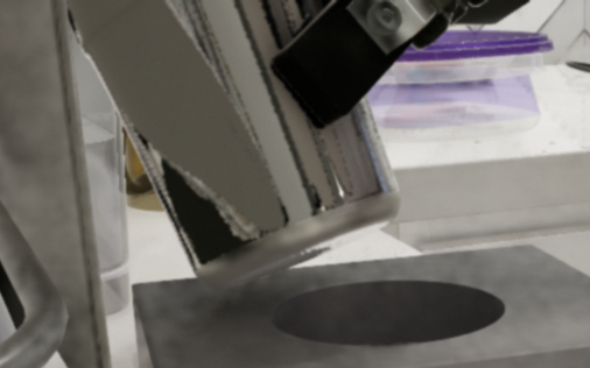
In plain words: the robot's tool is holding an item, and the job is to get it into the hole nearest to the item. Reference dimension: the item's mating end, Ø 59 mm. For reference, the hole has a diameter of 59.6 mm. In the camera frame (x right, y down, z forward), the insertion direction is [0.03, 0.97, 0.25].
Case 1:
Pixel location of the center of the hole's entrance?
[387, 310]
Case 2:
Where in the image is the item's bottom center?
[306, 255]
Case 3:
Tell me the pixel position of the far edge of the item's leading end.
[318, 257]
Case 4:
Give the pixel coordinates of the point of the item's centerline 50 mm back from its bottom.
[235, 79]
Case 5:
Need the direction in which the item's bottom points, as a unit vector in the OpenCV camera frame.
[0.37, 0.93, -0.01]
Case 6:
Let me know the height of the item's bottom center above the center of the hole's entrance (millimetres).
12 mm
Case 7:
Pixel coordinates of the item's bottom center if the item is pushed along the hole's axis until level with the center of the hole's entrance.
[309, 298]
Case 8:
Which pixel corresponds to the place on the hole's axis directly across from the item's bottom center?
[386, 264]
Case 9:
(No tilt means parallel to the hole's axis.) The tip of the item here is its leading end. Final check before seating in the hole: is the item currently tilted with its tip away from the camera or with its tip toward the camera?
It is tilted with its tip 16° toward the camera.
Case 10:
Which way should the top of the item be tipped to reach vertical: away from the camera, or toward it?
toward
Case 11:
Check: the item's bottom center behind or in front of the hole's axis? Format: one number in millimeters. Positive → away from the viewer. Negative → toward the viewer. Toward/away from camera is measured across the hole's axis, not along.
+15
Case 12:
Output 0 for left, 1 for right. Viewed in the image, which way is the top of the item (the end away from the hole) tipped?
0
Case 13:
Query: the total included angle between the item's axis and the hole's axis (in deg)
25 degrees
